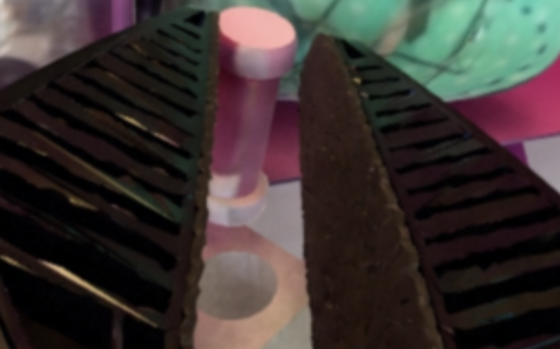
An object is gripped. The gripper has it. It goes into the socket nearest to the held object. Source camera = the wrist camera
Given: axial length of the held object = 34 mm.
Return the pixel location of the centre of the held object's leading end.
(227, 201)
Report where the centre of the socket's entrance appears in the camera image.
(232, 283)
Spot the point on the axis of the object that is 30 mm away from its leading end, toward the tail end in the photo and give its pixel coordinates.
(261, 48)
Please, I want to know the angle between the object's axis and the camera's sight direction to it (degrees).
48°
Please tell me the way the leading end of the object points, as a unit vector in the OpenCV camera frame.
[-0.18, 0.85, 0.50]
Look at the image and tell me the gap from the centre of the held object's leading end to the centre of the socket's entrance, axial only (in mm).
16 mm
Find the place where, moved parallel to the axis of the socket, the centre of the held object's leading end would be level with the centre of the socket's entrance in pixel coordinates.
(231, 271)
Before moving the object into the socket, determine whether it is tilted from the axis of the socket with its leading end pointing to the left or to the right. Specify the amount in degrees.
left, 12°
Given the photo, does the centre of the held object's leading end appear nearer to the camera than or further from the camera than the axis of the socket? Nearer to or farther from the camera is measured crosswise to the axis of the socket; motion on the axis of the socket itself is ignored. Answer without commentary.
further
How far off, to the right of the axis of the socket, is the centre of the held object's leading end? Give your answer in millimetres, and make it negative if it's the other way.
0
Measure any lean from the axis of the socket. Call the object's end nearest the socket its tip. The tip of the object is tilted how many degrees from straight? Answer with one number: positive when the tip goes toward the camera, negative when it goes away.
-2°
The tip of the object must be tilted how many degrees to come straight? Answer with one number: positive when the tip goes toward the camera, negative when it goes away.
+2°
